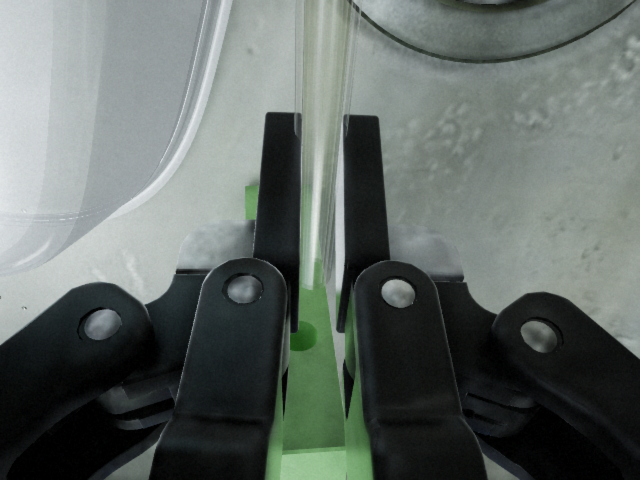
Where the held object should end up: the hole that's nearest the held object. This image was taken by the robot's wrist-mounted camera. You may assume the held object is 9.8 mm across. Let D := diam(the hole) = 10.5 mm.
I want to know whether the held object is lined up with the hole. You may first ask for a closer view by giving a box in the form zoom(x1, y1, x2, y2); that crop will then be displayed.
zoom(170, 140, 450, 420)
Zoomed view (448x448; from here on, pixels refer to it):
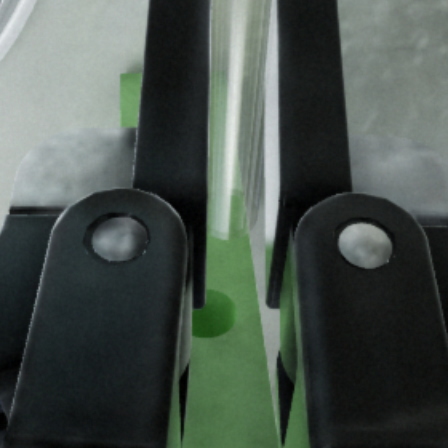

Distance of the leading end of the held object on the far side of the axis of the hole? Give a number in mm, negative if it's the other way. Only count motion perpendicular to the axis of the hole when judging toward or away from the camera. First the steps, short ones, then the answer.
Leading end at [227, 214], hole at [205, 313]
Gap along the axis ≈ 15.2 mm
Pushed straight in, it lands at [225, 277]
Its miss has a component of 36.0 px farther from the camera
Scale that way ≈ 4.48 px/mm
Offset = 36.0 / 4.48 = 8.0 mm
=> 8.0

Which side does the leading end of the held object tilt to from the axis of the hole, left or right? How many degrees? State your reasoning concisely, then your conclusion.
Leading end at [227, 214]
30 mm back along its center line: [234, 100]
If it were straight, that would be at [233, 59]
The difference has a component of 1.8 px right
At about 7.25 px/mm, that's 1.8 / 7.25 = 0.2 mm
Its rear end leans asin(0.2 / 30) = 0° that way
=> 0°

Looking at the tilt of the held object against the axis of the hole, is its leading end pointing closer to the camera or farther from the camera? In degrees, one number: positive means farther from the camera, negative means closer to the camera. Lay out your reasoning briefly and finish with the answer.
If it were straight, the held object would be seen about 46° from end-on
It's seen about 31° from end-on
Its rear end leans 46 - 31 = 15° closer to the camera, so its leading end points farther from the camera
=> 15
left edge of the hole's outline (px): [174, 312]
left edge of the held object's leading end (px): [197, 213]
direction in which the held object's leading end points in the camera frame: [-0.04, 0.56, 0.83]
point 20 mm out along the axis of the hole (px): [207, 227]
